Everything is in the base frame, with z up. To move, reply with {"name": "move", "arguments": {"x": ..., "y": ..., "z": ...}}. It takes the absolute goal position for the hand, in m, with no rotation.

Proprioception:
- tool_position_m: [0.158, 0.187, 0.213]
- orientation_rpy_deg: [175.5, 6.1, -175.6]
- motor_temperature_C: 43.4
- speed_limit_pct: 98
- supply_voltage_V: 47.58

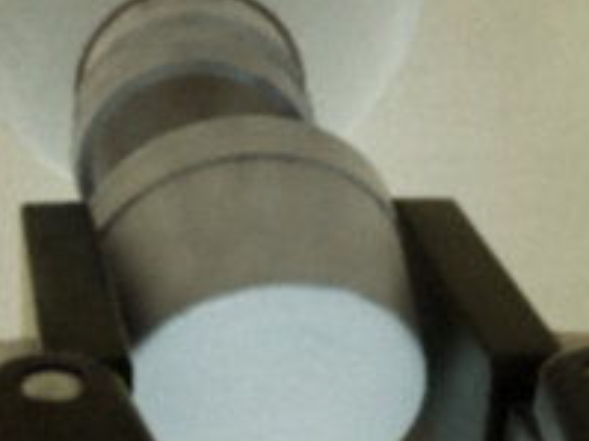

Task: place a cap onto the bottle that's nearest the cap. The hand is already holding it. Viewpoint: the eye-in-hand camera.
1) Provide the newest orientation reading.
[175.5, 6.1, -175.6]
